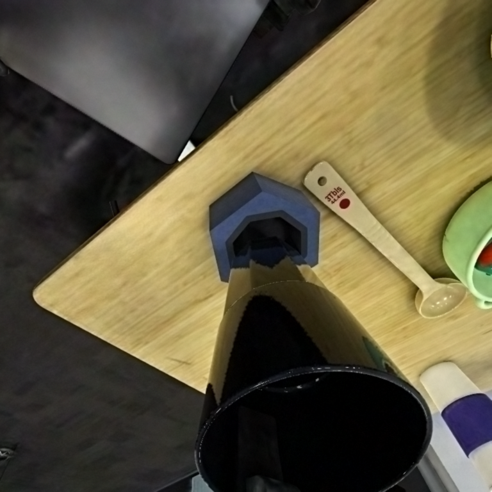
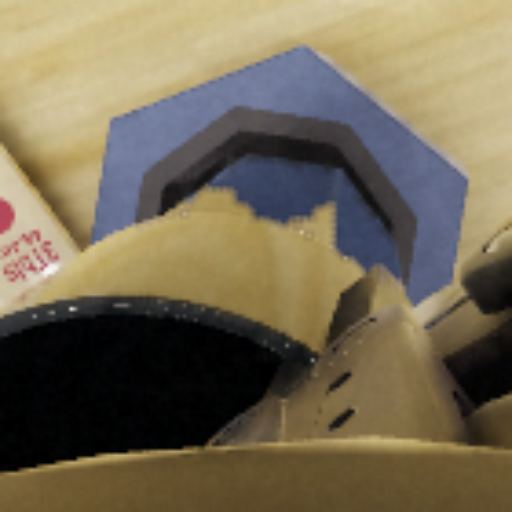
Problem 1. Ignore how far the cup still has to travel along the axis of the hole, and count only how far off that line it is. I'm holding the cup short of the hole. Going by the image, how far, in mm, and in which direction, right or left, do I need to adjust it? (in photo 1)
6 mm, right

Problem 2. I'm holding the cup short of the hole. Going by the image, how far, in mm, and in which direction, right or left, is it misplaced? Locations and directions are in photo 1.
6 mm, left

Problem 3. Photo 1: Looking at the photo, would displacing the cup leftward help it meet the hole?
No

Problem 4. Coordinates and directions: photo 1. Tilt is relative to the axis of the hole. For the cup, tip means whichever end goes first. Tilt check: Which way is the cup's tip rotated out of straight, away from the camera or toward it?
The tip is rotated 10° away from the camera.

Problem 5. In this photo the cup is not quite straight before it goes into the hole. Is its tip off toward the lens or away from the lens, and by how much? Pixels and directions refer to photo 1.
Away from the lens, 10°

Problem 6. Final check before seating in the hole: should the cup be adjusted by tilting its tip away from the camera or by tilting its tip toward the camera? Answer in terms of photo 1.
It should be adjusted by tilting its tip 10° toward the camera.
